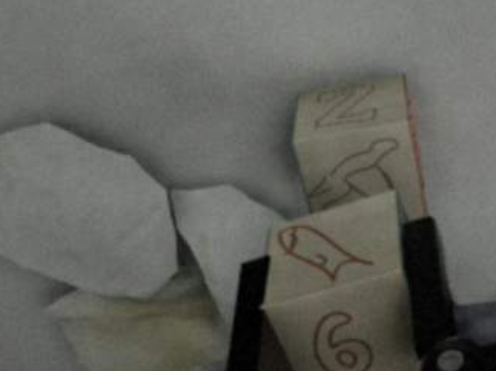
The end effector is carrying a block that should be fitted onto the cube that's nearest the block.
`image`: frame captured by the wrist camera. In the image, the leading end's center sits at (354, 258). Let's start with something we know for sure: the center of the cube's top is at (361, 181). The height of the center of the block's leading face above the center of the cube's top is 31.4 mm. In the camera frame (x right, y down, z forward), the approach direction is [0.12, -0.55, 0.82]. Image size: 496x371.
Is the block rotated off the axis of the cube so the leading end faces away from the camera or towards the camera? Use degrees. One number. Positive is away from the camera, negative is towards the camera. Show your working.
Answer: If it were straight, the block would be seen about 36° from end-on
It's seen about 36° from end-on
Its back end leans 36 - 36 = 0°
So: 0
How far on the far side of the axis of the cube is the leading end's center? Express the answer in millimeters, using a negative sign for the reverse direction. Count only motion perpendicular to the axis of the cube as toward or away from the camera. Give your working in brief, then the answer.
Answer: Leading end at (354, 258), cube at (361, 181)
Gap along the axis ≈ 31.4 mm
Pushed straight on, it lands at (355, 186)
Its miss has a component of 5.3 px away from the camera
Scale that way ≈ 3.3 px/mm
Offset = 5.3 / 3.3 = 1.6 mm
So: 1.6
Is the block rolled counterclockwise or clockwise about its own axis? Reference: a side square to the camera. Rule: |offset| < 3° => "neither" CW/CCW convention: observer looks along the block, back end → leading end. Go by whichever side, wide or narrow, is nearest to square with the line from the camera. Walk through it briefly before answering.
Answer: Across its leading end, its midline runs from (292, 276) to (417, 240)
Square to the camera, that would run from (287, 258) to (420, 258)
So it's rolled about 19° counterclockwise
So: Counterclockwise
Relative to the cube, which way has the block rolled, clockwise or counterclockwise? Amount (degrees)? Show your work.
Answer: Across its leading end, its midline runs from (292, 276) to (417, 240)
Matched to the cube, that would run from (289, 268) to (419, 248)
So it's rolled about 9° counterclockwise
So: Counterclockwise, 9°
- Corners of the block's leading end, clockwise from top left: (268, 226), (397, 187), (435, 288), (314, 321)
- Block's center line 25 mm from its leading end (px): (353, 330)
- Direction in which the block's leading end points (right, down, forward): [0.11, -0.55, 0.83]
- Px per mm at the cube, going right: 3.9
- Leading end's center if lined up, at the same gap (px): (361, 253)
